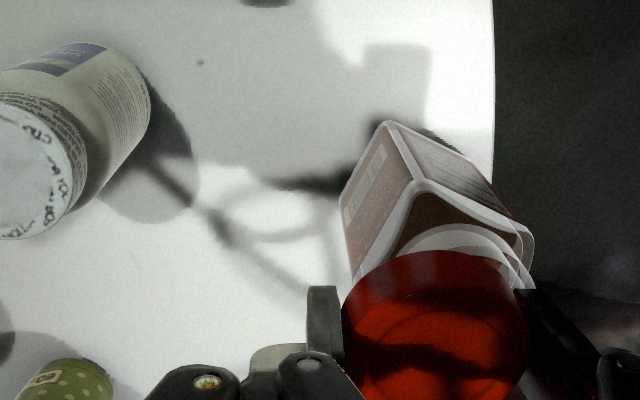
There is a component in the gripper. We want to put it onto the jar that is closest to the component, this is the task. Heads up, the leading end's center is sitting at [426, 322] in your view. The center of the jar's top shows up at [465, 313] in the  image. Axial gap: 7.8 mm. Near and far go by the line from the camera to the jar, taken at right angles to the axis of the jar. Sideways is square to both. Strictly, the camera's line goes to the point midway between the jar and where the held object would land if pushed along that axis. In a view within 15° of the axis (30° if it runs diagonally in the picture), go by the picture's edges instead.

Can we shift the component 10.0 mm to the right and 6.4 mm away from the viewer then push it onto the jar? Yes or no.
No. Swing the component's back end 4° to the right and 9° toward the viewer, pivoting on its leading end. Then make that move, and slide it straight on.
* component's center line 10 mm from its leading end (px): [434, 350]
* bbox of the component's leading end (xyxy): [338, 249, 516, 386]
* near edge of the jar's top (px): [441, 251]
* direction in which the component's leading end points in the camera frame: [-0.03, -0.50, 0.86]
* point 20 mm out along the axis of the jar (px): [486, 356]
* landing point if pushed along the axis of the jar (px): [421, 307]
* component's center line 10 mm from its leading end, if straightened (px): [434, 344]
